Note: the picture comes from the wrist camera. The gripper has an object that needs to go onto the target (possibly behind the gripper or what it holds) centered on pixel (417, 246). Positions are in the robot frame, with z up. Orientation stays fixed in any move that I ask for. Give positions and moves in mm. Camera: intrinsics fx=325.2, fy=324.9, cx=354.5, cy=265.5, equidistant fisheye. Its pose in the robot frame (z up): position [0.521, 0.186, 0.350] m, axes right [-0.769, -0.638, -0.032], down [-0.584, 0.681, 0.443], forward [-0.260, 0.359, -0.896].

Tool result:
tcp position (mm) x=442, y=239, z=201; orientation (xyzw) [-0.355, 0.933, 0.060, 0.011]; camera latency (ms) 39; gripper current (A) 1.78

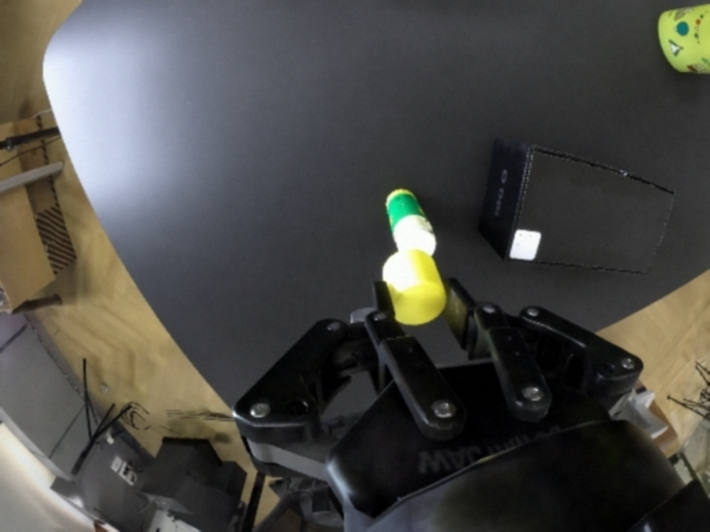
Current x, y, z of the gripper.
x=442, y=239, z=201

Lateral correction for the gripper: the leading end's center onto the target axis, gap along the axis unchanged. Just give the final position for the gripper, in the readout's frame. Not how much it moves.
x=435, y=232, z=201
